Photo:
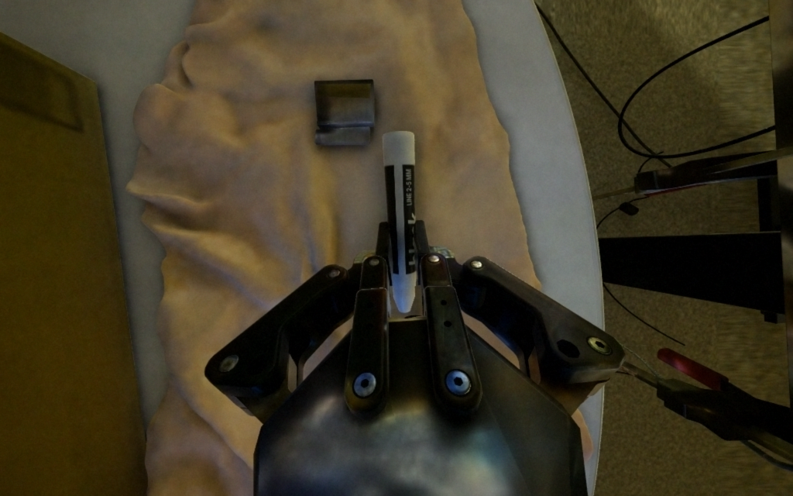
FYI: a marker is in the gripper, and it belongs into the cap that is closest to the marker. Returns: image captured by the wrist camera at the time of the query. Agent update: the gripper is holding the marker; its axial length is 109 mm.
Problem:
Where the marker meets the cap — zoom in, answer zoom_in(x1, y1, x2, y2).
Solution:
zoom_in(350, 230, 470, 350)
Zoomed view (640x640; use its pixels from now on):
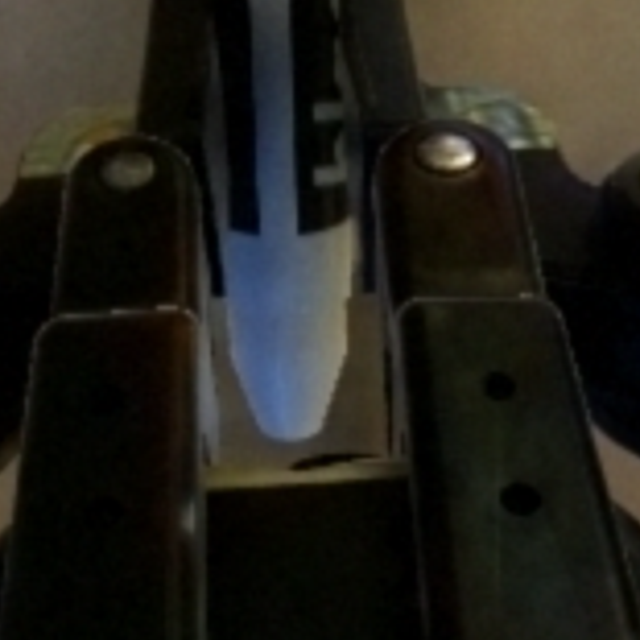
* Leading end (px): (290, 423)
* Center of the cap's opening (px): (348, 470)
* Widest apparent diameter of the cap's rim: 114 px
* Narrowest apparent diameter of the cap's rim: 34 px
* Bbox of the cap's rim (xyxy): [291, 454, 405, 487]
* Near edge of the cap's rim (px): (349, 488)
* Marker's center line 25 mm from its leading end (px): (284, 239)
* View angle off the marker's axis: 61 degrees
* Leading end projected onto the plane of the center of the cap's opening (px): (291, 475)
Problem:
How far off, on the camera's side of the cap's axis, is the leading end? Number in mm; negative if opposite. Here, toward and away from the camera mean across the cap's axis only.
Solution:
2.3
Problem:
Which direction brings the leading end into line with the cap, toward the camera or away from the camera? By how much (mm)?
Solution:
Away, 2.3 mm
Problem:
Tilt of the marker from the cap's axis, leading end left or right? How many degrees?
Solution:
Right, 1 degree
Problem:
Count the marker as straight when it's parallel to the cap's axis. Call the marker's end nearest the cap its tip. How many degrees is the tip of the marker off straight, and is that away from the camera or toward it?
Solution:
15°, away from the camera
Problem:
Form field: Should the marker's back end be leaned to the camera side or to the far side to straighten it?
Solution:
The back end should be leaned 15° to the far side.
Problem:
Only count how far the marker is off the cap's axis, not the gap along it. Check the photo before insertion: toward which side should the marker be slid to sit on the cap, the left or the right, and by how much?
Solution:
The right, 7.2 mm
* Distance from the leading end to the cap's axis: 7.6 mm
